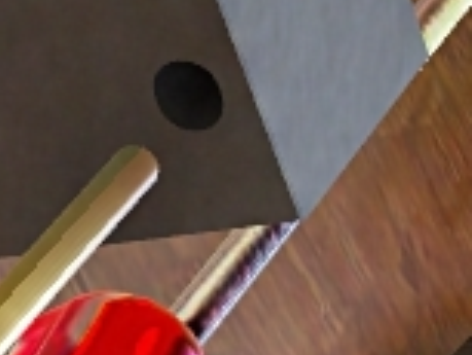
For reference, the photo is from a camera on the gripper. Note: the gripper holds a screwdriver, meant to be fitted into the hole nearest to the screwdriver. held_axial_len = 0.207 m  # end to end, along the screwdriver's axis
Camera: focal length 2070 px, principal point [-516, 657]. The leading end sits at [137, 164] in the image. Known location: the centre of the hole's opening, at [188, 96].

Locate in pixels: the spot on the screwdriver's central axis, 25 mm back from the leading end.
[14, 287]

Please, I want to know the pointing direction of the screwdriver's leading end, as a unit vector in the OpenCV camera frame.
[0.61, -0.57, 0.55]

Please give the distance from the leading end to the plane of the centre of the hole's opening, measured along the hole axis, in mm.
11.2 mm

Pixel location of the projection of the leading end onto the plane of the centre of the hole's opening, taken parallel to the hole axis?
[190, 102]

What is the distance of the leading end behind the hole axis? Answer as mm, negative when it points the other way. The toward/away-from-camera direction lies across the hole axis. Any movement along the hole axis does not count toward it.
0.4

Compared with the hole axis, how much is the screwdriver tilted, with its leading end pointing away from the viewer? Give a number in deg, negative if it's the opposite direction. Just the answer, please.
7.2

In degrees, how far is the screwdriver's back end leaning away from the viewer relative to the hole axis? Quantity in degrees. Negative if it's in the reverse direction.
-7.2
